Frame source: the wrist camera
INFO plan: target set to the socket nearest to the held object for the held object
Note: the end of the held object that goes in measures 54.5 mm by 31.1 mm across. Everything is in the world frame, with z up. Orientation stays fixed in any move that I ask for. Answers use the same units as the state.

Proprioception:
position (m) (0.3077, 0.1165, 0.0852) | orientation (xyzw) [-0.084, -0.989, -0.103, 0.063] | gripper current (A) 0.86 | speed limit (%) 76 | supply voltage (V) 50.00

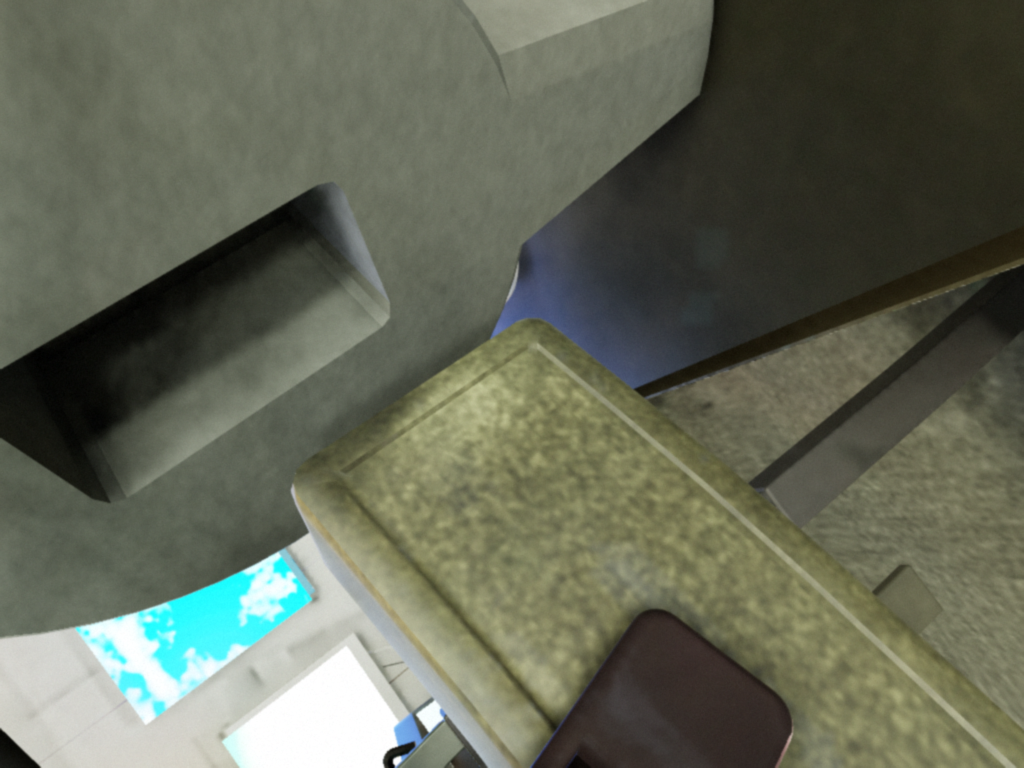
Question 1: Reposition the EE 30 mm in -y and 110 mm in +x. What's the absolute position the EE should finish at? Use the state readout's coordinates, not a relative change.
(0.4177, 0.0865, 0.0852)
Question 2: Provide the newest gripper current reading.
0.86 A
